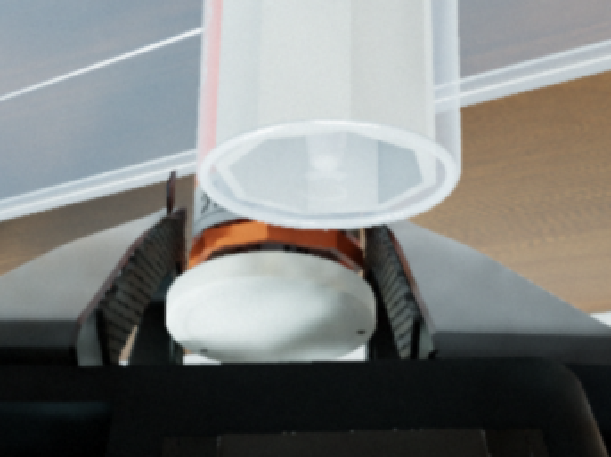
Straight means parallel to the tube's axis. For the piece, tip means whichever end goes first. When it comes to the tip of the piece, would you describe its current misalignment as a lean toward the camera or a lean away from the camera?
Away

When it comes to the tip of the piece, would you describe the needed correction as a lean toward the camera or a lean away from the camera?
Toward

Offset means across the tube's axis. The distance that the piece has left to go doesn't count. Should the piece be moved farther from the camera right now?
No

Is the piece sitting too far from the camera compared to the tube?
Yes

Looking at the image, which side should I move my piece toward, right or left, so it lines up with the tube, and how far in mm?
Right, 0.6 mm
